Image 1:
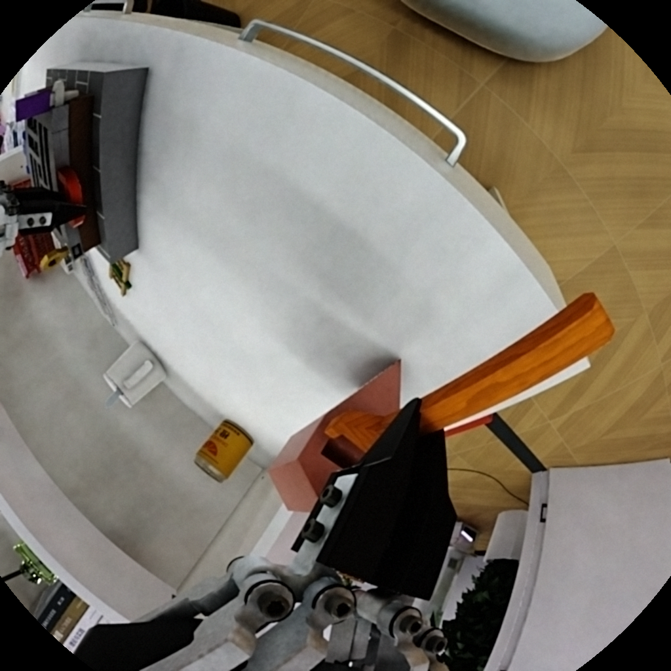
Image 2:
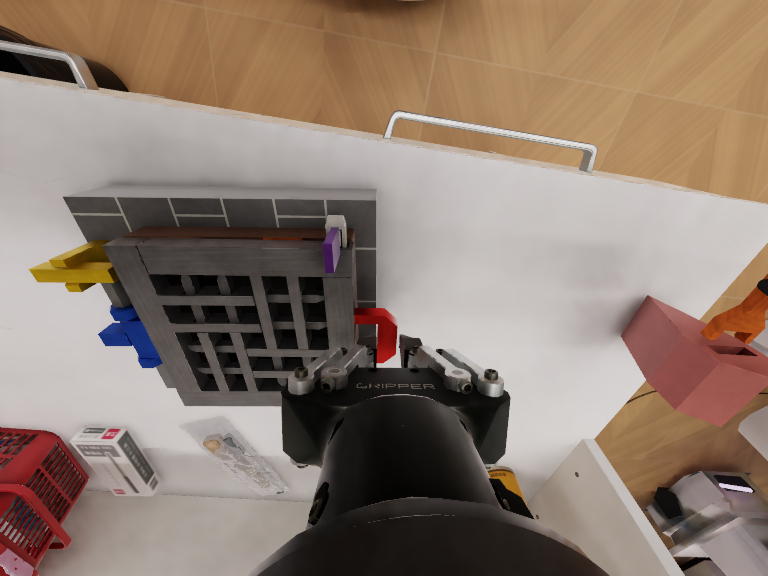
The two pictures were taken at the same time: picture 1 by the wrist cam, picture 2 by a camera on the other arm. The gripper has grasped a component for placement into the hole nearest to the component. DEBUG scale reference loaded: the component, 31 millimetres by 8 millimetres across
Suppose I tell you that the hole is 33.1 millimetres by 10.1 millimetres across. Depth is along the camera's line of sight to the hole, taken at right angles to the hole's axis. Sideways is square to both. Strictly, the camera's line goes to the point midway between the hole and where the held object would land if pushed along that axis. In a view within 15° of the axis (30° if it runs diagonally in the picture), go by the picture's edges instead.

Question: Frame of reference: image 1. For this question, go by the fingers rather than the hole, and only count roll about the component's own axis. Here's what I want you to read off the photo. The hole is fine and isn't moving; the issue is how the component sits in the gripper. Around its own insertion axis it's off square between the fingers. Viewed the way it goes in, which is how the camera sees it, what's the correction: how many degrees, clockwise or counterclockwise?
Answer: 5 degrees counterclockwise
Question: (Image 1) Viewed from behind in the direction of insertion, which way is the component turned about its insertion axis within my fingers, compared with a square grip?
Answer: Clockwise
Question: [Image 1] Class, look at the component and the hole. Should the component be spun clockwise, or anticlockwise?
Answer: anticlockwise
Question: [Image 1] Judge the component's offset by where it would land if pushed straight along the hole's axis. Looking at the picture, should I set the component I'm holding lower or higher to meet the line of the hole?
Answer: lower
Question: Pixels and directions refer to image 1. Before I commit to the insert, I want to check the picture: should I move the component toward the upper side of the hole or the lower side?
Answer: Move it toward the lower side in the picture.
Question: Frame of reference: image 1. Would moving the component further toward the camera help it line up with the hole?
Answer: No
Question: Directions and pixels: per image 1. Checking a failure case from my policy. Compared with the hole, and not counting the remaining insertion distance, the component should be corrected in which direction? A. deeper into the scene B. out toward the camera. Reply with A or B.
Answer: A
